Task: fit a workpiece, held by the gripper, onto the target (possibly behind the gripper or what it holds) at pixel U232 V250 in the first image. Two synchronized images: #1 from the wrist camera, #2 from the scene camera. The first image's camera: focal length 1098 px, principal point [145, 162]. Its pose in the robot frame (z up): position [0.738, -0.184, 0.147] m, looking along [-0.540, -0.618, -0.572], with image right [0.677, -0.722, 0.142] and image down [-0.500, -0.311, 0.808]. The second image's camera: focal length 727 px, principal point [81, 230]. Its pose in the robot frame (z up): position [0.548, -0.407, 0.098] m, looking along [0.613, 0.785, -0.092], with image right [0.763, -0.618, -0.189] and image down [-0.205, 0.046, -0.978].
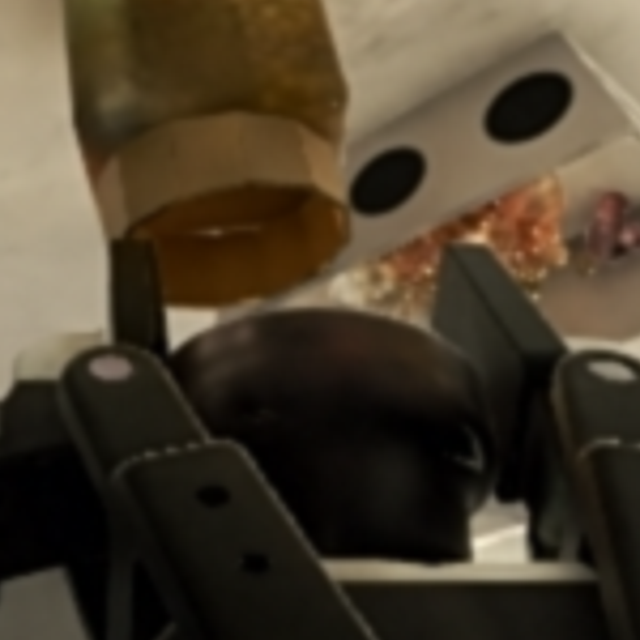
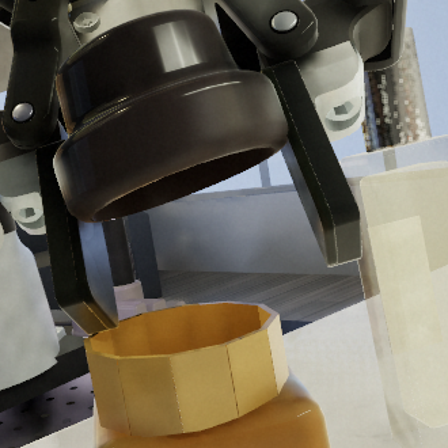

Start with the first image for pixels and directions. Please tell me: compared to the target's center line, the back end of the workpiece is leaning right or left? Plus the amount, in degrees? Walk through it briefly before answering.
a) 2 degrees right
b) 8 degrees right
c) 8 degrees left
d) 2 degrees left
Leading end at [310, 394]
20 mm back along its center line: [321, 528]
If it were straight, that would be at [346, 538]
The difference has a component of 22.5 px left
At about 7.87 px/mm, that's 22.5 / 7.87 = 2.9 mm
Its back end leans asin(2.9 / 20) = 8° that way, so its leading end points right
Final answer: c

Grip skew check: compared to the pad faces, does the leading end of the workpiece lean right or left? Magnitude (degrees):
4 degrees right

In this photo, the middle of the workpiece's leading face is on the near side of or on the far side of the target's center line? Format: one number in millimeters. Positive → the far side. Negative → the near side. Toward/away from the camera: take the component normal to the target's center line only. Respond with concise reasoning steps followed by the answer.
The first image: leading end at [310, 394], target at [232, 250]
The second image: leading end at [182, 186], target at [178, 327]
Let g be the gap along the axis, d the offset away from the first image's camera, and s the offset to the right in the first image
s ≈ 6.5 mm
In the first image it looks 21.8 mm out along the axis: 0.87 g + 0.49 d - 0.01 s = 21.8
In the second image it looks 27.4 mm out along the axis: 0.97 g - 0.24 d + 0.04 s = 27.4
Solving: g = 27.1 mm, d = -3.5 mm
Final answer: -3.5

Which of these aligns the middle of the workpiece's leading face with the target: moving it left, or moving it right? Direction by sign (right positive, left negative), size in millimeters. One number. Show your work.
Leading end at [310, 394], target at [232, 250]
Gap along the axis ≈ 27.1 mm
Pushed straight on, it lands at [270, 230]
Its miss has a component of 41.9 px right
Scale that way ≈ 6.47 px/mm
Offset = 41.9 / 6.47 = 6.5 mm
Final answer: -6.5

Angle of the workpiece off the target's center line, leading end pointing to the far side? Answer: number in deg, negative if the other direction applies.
13
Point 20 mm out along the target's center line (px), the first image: [257, 367]
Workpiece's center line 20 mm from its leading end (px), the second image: [148, 95]
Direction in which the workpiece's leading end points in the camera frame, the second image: [0.33, 0.93, -0.12]
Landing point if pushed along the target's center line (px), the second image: [205, 316]

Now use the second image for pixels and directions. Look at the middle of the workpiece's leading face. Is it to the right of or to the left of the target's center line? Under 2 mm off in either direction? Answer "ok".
Right

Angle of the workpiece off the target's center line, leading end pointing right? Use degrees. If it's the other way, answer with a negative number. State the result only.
10

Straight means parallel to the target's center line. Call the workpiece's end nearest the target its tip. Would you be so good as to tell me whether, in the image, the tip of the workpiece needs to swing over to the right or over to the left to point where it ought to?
It needs to swing 10° over to the left.
